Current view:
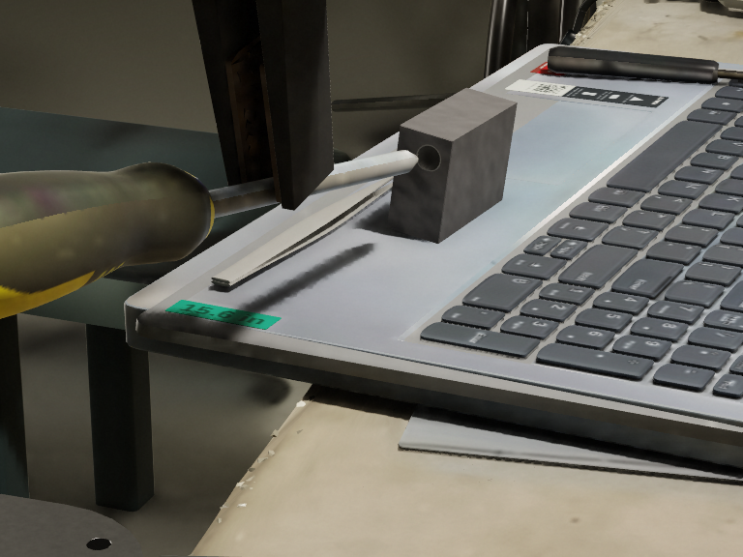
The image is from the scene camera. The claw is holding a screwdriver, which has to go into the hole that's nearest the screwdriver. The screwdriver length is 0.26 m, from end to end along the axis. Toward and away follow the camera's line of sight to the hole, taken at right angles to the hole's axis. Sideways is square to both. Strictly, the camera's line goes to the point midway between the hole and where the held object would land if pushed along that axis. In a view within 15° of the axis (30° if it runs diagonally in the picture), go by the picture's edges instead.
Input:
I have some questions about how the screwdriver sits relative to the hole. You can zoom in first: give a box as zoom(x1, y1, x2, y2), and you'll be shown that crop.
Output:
zoom(360, 120, 460, 220)
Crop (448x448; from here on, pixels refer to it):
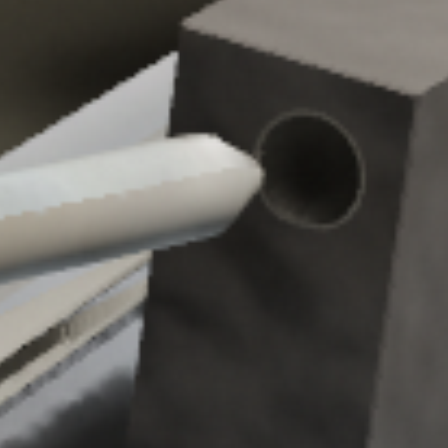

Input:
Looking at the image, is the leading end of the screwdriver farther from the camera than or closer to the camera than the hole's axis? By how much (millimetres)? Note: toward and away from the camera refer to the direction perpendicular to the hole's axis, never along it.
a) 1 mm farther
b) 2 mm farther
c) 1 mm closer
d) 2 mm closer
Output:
d

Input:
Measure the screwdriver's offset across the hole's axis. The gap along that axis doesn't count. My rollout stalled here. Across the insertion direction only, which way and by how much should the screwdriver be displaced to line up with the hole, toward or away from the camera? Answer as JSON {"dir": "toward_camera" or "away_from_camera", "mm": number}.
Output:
{"dir": "away_from_camera", "mm": 2}

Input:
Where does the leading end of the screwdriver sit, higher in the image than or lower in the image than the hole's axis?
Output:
Higher

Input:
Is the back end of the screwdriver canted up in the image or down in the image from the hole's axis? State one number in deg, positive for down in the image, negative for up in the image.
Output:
-8

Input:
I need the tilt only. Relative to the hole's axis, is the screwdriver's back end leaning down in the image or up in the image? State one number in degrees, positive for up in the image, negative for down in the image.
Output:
+8

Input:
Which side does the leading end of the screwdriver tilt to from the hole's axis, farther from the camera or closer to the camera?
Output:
Farther

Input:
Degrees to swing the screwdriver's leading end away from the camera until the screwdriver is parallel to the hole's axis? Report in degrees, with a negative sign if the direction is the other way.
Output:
-7

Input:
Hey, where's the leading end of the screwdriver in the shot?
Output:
(251, 174)

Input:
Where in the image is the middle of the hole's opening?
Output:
(308, 171)

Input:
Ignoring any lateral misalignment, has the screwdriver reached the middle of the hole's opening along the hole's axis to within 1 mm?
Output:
No

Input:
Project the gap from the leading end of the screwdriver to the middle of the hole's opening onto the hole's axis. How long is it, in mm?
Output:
10 mm

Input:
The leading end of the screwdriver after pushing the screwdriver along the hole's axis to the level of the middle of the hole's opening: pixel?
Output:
(311, 139)
